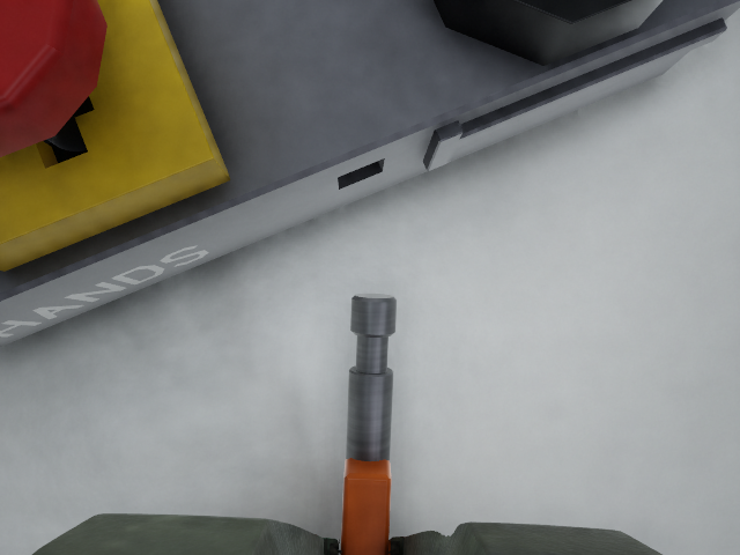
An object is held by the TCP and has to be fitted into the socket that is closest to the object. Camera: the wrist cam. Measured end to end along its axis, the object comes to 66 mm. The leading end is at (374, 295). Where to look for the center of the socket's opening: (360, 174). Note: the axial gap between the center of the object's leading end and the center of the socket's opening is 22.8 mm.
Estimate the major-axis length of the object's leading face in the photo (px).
45
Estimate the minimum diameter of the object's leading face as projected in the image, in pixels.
6
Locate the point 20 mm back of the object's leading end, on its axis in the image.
(369, 406)
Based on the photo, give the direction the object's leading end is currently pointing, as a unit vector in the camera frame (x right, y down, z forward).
[0.04, -0.99, -0.09]
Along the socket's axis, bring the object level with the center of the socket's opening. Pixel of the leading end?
(324, 178)
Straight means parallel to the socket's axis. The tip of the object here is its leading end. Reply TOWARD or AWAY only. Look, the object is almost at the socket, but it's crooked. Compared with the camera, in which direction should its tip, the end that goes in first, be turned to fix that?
AWAY
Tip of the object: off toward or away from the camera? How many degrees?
Toward, 10°
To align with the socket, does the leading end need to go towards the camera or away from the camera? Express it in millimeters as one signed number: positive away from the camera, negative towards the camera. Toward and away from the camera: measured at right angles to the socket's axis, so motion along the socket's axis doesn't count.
8.4
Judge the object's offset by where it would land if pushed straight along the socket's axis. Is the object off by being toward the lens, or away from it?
Toward the lens, 8.4 mm.
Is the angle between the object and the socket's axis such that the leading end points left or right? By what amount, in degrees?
25 deg right
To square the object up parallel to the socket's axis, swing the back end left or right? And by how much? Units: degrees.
25 deg right
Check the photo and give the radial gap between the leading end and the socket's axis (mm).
10.6
